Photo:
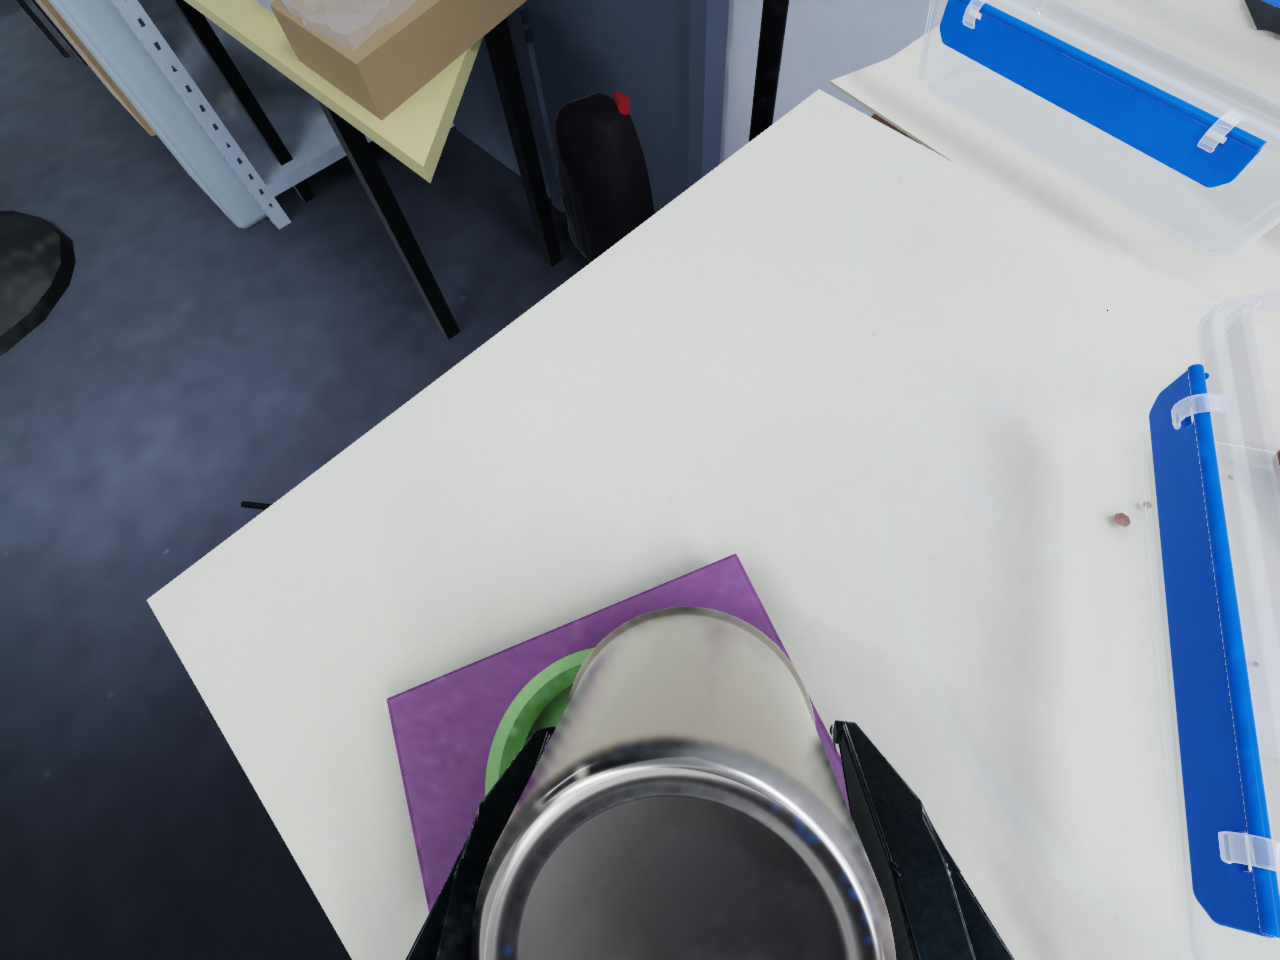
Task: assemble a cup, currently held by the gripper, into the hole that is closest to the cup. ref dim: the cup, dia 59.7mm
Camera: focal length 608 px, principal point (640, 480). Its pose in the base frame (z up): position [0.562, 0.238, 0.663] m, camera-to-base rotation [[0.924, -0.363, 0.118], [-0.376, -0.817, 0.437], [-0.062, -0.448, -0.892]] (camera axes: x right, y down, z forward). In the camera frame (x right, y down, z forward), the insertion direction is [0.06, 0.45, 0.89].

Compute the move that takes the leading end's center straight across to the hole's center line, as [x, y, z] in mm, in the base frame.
[-22.8, 0.2, 0.0]

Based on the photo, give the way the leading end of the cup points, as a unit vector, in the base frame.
[0.18, 0.34, -0.93]

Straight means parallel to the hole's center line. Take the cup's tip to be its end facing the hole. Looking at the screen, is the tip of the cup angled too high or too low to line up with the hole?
Too high

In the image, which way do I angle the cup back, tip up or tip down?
Tip down

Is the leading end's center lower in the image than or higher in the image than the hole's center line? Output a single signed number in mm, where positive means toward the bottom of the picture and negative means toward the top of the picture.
-8.4

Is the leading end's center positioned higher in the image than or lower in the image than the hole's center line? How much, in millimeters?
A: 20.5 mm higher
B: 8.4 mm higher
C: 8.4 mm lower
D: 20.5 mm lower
B

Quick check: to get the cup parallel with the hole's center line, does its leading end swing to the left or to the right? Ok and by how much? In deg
Left, 2 deg
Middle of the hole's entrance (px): (609, 773)
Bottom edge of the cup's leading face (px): (693, 863)
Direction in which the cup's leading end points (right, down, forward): [0.09, 0.08, 0.99]
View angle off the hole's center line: 6 deg

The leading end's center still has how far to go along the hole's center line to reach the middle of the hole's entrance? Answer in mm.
Can't tell exactly from nearly end-on: about 14 to 34 mm. A side view would settle it.
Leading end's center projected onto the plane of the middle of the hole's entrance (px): (687, 739)
